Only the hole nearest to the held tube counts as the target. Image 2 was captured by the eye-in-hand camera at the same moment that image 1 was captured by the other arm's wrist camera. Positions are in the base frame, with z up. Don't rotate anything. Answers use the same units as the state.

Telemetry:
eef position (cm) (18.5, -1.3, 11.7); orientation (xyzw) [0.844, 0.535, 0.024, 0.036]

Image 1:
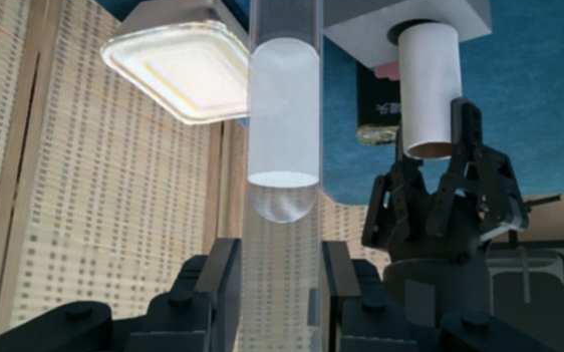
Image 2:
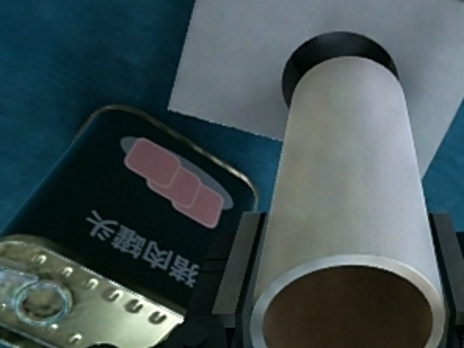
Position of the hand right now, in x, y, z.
(18.5, -1.3, 11.7)
